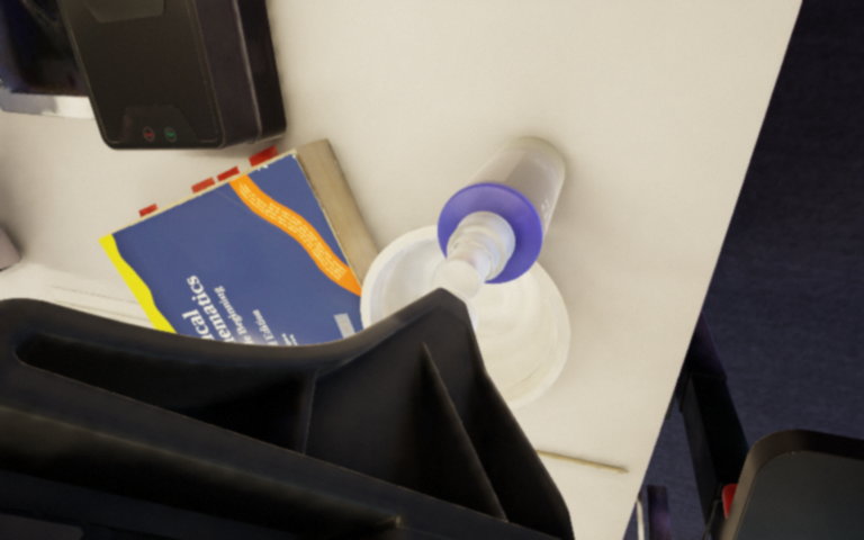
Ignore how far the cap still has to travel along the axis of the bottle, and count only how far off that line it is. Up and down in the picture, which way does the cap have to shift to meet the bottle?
Up
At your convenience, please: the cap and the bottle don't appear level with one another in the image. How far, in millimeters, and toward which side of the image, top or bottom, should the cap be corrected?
Toward the top, 3 mm
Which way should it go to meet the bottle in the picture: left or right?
Left
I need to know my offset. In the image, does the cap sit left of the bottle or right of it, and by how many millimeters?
Right of it, 2 mm
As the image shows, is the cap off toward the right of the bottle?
Yes
